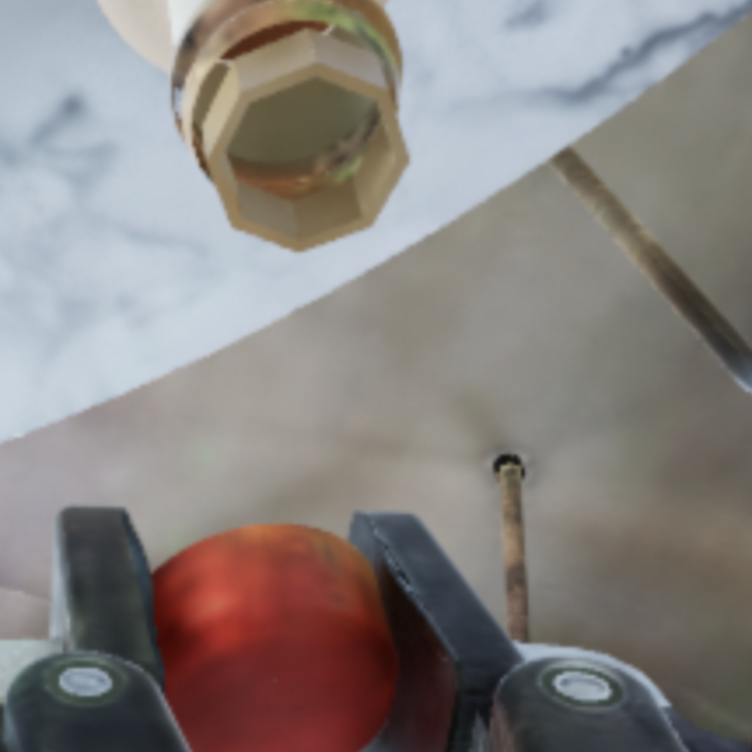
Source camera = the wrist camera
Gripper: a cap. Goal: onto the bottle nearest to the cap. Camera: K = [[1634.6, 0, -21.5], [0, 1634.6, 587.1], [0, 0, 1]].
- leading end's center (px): (248, 620)
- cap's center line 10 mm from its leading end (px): (267, 688)
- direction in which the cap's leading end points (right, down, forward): [-0.05, -0.62, 0.78]
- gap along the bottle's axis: 38.4 mm
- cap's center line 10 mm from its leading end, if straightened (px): (256, 688)
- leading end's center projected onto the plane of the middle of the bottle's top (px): (226, 412)
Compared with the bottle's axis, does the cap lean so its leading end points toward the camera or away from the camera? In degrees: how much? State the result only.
toward, 2 deg
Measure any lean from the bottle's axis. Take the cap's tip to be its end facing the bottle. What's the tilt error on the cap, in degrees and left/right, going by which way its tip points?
6° left
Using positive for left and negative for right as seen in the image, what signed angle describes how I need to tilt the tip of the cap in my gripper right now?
-6°
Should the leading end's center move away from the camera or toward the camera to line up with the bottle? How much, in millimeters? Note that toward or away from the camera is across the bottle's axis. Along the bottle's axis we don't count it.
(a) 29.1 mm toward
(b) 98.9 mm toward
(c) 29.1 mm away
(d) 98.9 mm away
a
